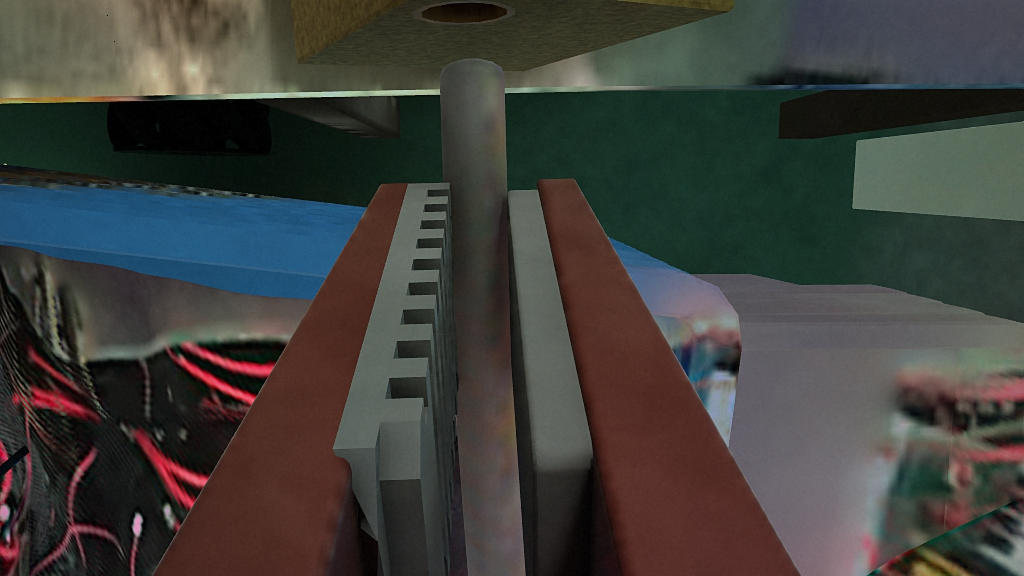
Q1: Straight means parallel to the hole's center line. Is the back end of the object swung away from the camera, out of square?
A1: Yes
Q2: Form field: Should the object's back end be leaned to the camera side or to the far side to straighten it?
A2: The back end should be leaned 5° to the camera side.
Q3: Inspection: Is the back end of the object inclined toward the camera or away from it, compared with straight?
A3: The back end is inclined 5° away from the camera.
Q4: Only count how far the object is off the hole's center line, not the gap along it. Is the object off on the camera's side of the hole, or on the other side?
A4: the camera's side
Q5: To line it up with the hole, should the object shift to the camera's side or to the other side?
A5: the other side
